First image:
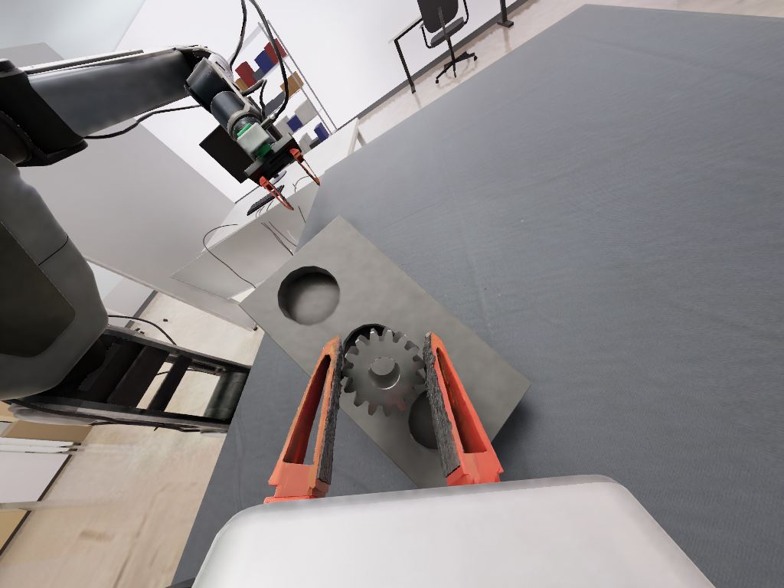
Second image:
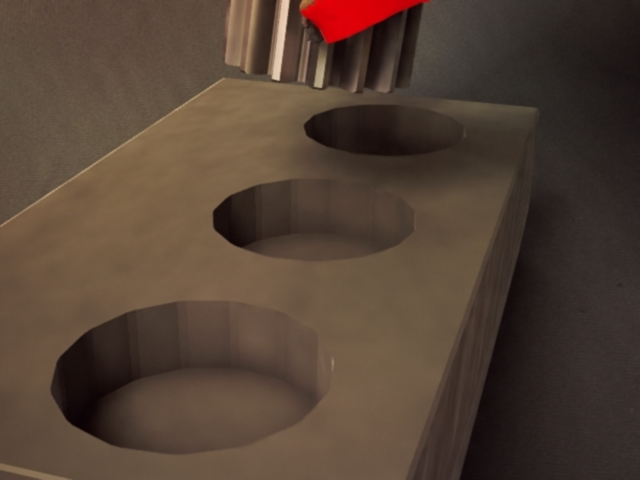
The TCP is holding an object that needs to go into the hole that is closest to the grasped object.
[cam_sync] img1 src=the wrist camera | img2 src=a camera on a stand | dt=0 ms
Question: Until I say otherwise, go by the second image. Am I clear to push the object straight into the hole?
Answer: No. Tilt the object's back end 8° to the left and 5° nearer to the camera, pivoting on its leading end. Shift the object 7.3 mm nearer to the camera. Then push it straight in.
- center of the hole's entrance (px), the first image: (372, 355)
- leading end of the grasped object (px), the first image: (382, 362)
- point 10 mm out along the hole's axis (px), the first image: (372, 355)
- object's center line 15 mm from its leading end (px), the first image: (383, 368)
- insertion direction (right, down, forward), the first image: [-0.06, 0.23, 0.97]
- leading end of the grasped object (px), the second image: (316, 70)
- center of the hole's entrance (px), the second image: (314, 215)
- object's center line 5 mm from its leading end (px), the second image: (319, 48)
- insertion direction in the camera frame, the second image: [-0.01, 0.91, 0.42]
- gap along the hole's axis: 32.0 mm
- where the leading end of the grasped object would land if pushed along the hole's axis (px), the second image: (315, 203)
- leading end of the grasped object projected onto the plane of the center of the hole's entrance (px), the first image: (381, 359)
